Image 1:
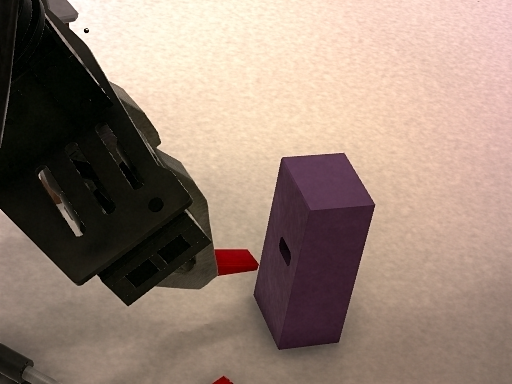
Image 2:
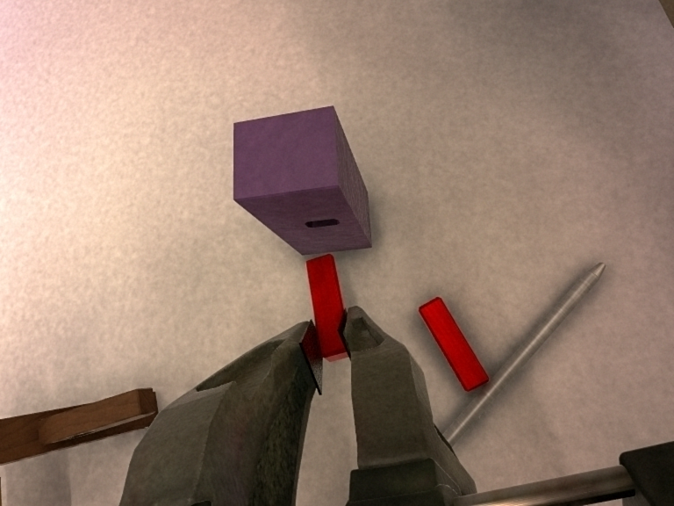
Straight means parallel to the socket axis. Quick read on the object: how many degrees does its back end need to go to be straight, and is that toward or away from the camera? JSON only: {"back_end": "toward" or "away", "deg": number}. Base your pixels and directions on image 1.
{"back_end": "away", "deg": 16}

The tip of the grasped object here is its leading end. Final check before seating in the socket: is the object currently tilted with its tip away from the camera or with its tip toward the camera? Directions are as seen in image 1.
It is tilted with its tip 16° away from the camera.

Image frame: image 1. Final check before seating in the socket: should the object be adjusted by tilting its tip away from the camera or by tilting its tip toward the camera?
It should be adjusted by tilting its tip 16° toward the camera.

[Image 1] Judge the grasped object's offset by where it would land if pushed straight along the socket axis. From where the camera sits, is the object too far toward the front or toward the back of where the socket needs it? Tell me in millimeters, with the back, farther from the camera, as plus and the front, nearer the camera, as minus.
+7 mm

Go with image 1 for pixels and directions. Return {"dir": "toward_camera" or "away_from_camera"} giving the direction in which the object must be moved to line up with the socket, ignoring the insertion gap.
{"dir": "toward_camera"}

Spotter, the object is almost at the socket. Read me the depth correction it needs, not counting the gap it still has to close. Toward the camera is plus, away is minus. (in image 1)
+7 mm

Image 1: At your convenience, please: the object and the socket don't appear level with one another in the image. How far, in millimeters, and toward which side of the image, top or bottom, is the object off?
Toward the bottom, 2 mm

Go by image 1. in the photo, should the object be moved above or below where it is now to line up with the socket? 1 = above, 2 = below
1

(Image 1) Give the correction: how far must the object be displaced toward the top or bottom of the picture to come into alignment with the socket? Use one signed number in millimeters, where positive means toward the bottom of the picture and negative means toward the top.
-2 mm
